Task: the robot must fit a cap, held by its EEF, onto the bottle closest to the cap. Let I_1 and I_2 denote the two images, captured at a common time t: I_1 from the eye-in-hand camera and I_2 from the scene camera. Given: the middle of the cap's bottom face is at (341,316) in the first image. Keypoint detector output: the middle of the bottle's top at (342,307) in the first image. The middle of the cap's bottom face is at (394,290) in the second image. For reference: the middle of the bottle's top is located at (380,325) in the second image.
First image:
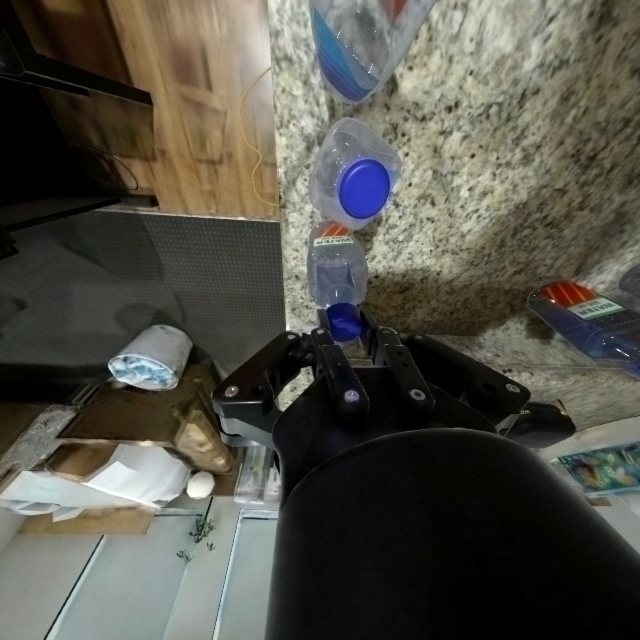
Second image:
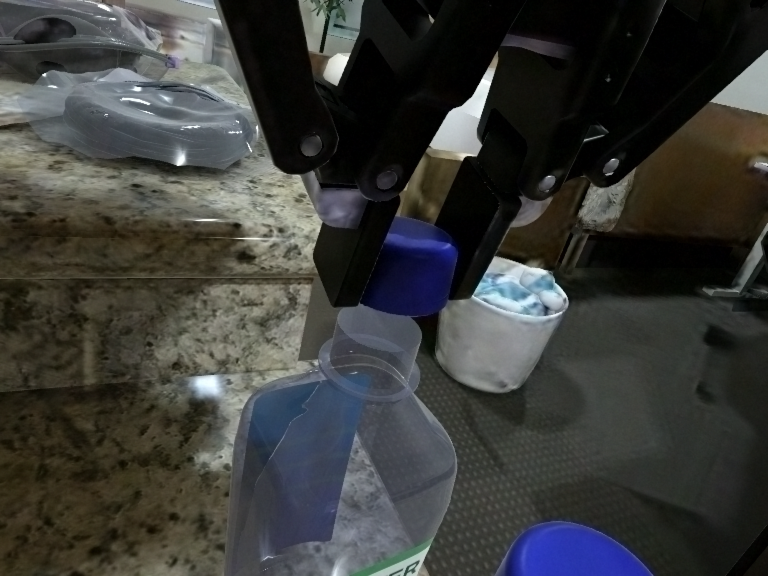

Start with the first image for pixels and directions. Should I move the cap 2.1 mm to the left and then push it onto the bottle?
Not yet. That move goes the wrong way. Swing the cap's tail end 4° toward the viewer, pivoting on its leading end. Shift the cap 2.1 mm to the right. Then push it straight on.
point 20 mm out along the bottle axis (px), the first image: (344,322)
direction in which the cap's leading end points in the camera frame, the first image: [-0.04, -0.69, 0.72]
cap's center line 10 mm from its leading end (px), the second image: (401,259)
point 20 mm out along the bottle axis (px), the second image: (396,266)
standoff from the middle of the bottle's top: 11.8 mm
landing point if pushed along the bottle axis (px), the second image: (385,324)
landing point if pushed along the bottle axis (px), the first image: (340,308)
